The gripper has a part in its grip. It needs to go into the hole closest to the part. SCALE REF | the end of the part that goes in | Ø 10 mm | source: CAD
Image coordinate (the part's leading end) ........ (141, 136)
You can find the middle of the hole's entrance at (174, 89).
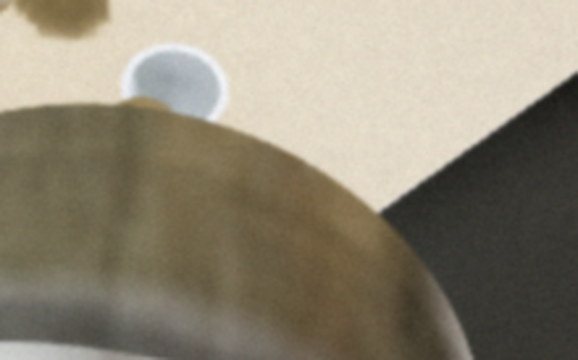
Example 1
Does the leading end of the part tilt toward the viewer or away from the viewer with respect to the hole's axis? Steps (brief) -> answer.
If it were straight, the part would be seen about 35° from end-on
It's seen about 26° from end-on
Its rear end leans 35 - 26 = 9° toward the viewer, so its leading end points away from the viewer
Answer: Away

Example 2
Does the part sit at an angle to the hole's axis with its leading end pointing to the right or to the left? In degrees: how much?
Left, 2°

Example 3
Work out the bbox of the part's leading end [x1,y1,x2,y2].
[98, 96, 185, 175]

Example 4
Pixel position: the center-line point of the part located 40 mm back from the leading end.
(116, 326)

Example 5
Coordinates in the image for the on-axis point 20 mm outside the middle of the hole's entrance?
(157, 188)

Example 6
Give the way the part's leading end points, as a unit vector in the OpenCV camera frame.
[0.14, -0.38, 0.91]

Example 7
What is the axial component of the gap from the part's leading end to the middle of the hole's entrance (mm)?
11.0 mm

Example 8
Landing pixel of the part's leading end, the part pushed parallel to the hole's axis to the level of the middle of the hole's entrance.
(151, 84)
